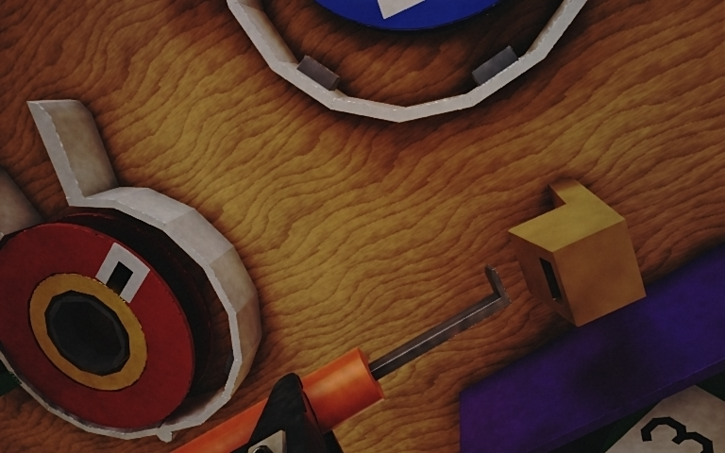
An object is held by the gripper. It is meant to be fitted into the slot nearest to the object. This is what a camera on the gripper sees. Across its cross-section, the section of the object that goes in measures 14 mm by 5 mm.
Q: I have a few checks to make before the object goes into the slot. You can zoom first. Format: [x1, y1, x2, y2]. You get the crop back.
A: [410, 110, 680, 380]
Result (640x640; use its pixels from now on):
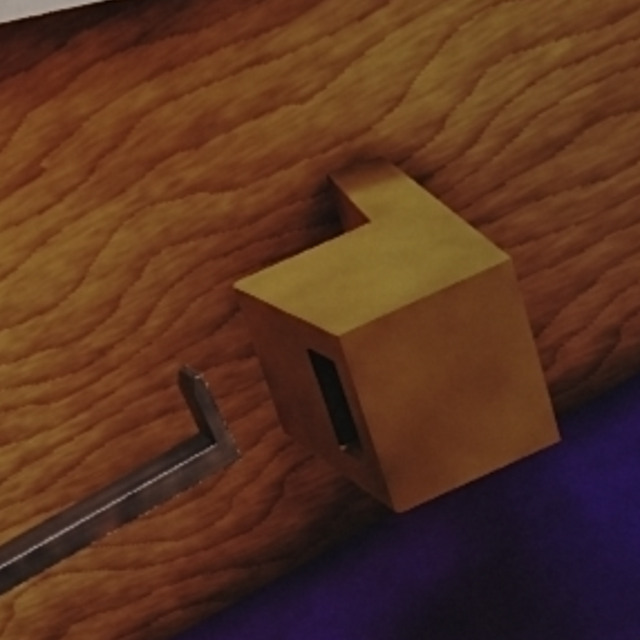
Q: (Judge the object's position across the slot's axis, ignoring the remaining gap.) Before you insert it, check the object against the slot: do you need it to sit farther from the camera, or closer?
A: Closer
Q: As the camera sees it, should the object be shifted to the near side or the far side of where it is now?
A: the near side
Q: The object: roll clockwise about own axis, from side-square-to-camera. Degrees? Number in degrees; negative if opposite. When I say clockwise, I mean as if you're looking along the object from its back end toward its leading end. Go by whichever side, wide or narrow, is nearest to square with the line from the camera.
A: 30
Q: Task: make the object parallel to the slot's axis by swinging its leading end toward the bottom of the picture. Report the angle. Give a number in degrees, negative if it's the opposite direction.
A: 5
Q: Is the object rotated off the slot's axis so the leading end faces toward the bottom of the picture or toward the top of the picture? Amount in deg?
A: Up, 5°
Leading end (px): [215, 410]
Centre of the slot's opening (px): [337, 406]
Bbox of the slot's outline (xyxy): [306, 347, 368, 467]
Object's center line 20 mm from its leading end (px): [87, 483]
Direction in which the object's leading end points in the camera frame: [0.87, -0.48, 0.04]
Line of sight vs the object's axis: 76°
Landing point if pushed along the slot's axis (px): [299, 372]
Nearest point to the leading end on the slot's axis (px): [248, 446]
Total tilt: 5°
